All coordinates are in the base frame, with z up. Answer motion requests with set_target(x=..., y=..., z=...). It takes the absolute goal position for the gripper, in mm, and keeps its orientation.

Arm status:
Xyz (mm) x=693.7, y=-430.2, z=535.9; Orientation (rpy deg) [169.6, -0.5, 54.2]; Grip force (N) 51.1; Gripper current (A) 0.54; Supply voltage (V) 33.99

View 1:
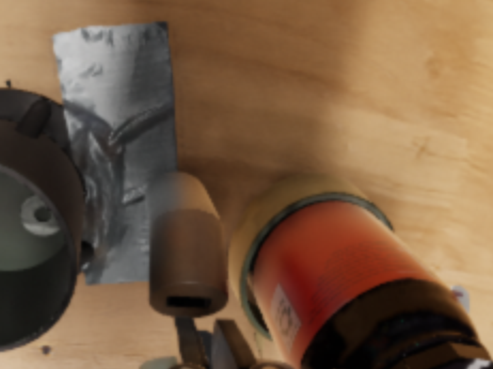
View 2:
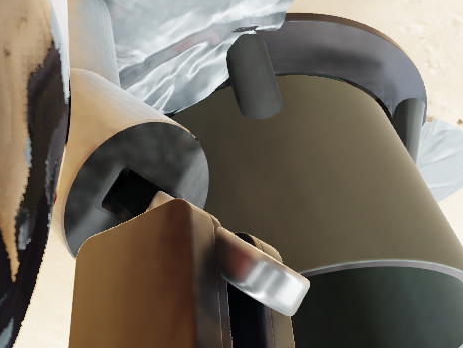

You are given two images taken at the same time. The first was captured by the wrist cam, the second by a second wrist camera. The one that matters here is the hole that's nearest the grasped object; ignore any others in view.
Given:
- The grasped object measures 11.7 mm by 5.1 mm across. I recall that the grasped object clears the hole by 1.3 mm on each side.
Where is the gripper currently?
x=693.7, y=-430.2, z=535.9
